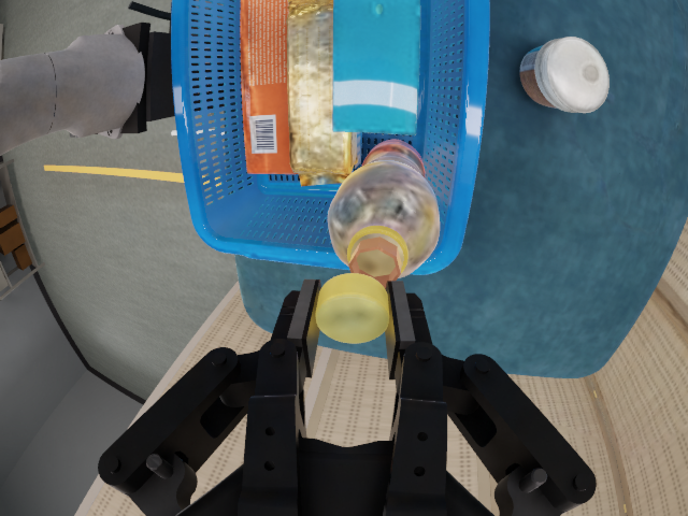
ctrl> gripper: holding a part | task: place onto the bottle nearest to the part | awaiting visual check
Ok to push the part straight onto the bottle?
Not yet. Tilt the part's rear end 8° left and 4° towards the camera, pivoting on its leading end. Move the part 6.0 mm right and 6.7 mm towards the camera. Then guide it straight on.
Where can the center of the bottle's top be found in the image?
[374, 269]
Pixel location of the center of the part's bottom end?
[353, 298]
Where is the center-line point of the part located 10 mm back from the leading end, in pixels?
[352, 315]
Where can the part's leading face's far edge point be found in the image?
[348, 320]
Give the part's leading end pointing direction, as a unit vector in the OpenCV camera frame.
[0.07, -0.59, 0.80]
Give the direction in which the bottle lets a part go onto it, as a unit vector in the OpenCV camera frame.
[0.20, -0.50, 0.84]
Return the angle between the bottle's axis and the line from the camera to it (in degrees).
33°
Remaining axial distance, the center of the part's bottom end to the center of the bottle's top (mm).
15.2 mm
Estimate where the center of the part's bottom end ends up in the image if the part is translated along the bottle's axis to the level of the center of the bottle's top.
[359, 278]
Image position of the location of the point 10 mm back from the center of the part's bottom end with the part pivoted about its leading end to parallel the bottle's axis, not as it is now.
[349, 313]
